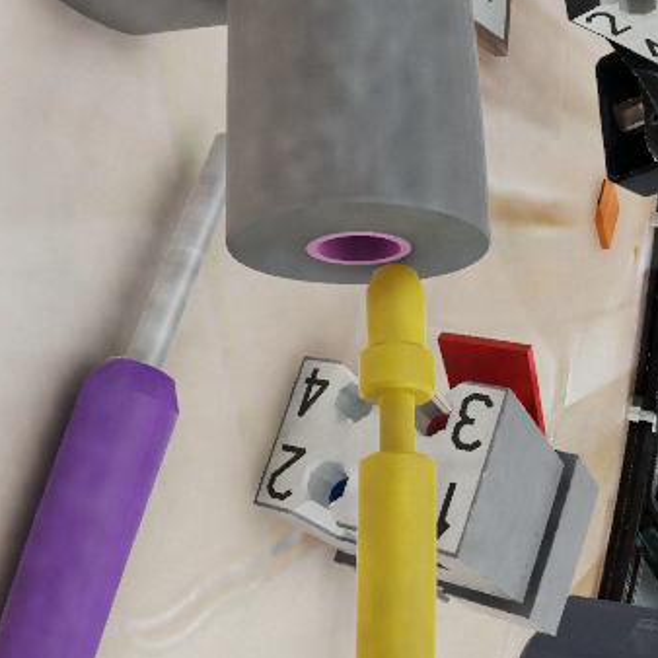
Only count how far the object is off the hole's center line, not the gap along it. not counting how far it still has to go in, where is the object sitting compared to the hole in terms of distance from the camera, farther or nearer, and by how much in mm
farther, 3 mm
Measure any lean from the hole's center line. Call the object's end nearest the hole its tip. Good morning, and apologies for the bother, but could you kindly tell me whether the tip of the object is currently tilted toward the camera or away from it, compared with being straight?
Away
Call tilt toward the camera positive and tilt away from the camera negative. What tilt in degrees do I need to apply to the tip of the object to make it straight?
+9°
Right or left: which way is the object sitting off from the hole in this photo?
right
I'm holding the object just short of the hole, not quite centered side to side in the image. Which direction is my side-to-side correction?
Leftward.
